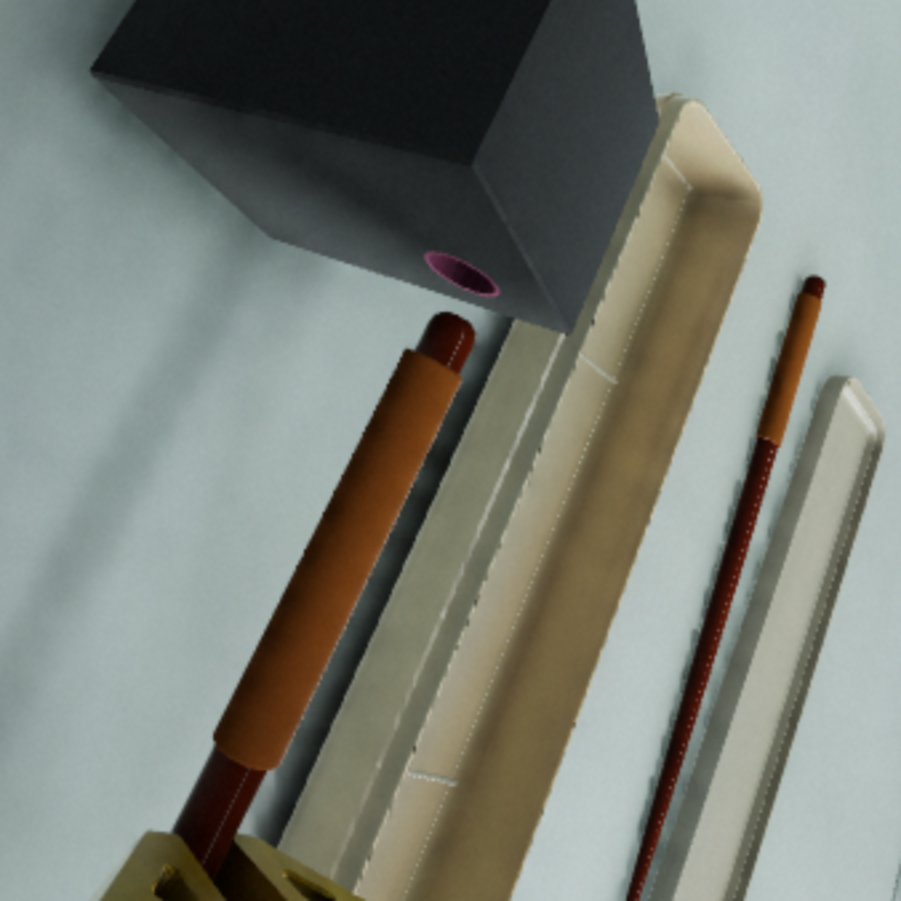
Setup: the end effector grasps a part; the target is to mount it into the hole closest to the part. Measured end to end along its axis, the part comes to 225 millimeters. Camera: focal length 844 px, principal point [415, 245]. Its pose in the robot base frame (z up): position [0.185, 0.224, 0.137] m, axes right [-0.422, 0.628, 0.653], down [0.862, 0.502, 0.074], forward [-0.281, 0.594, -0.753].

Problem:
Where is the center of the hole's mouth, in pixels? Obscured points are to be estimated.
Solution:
[461, 274]
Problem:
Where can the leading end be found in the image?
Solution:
[458, 317]
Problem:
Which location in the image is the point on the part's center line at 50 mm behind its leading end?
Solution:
[284, 669]
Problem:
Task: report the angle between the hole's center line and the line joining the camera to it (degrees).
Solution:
74°
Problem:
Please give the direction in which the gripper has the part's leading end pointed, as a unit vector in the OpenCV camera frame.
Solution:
[0.45, -0.85, 0.27]
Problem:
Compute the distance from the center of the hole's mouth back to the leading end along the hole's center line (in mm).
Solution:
7 mm
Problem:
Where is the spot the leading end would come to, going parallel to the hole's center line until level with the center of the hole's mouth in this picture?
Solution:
[477, 276]
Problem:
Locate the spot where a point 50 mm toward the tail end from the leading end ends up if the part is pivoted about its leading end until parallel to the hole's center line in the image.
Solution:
[294, 675]
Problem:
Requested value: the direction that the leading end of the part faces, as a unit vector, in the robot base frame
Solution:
[-1.00, 0.01, 0.03]
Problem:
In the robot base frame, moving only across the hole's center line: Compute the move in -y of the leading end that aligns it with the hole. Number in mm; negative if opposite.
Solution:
0
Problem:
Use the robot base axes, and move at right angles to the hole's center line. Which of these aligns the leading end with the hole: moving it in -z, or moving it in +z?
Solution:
-z
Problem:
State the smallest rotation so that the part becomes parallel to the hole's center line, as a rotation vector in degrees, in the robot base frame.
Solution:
[0, -2, 1]
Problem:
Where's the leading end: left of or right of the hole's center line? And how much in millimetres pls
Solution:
right, 2 mm
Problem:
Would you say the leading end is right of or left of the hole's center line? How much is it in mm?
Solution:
right, 2 mm
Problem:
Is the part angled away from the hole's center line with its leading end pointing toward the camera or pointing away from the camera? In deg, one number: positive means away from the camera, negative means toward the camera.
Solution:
-1
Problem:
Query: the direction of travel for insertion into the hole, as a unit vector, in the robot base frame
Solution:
[-1.00, 0.00, 0.00]
